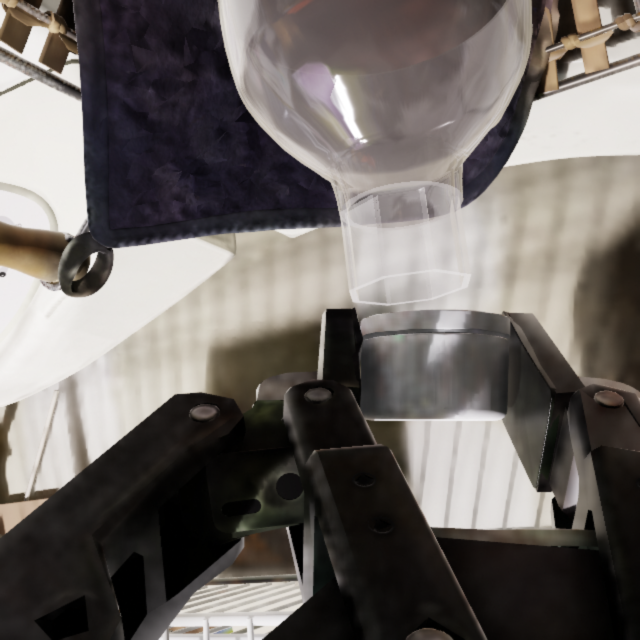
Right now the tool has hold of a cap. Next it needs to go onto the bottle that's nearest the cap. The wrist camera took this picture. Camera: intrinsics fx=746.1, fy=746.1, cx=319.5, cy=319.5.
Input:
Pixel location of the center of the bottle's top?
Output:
(410, 289)
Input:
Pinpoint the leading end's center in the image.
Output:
(433, 320)
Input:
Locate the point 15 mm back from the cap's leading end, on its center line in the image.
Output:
(435, 392)
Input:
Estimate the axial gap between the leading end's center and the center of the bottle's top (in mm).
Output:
7
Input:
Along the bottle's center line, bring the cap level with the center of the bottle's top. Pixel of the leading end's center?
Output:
(429, 290)
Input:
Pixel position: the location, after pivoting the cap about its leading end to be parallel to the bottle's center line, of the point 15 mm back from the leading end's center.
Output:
(443, 391)
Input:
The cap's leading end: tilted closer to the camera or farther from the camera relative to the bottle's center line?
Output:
Closer
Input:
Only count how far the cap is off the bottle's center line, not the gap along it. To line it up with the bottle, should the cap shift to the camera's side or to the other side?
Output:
the camera's side
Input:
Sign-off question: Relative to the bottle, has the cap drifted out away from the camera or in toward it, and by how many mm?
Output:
Out away from the camera, 3 mm
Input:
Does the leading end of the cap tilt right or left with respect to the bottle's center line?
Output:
Right
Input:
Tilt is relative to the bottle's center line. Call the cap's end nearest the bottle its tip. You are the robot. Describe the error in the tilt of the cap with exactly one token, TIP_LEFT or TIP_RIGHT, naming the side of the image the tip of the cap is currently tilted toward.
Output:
TIP_RIGHT
